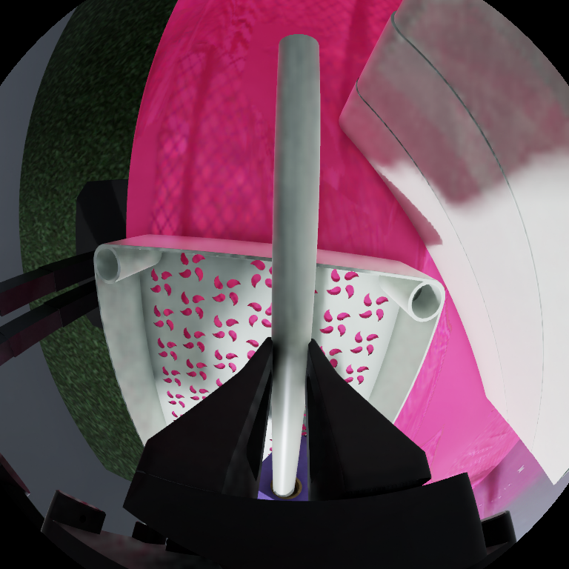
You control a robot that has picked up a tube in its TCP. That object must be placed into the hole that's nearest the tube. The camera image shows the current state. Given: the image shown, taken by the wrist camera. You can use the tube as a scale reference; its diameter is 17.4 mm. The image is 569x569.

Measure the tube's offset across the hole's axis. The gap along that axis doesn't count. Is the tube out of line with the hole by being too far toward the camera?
Yes

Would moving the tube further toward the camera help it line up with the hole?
No

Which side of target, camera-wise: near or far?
Near.

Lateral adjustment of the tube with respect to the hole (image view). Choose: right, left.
Right

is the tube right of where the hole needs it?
no

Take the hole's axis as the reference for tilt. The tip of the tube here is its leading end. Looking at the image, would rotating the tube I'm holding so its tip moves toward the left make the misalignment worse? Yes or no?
No

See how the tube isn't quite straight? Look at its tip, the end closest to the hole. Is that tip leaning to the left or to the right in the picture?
Right

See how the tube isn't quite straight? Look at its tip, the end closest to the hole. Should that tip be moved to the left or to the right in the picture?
Left
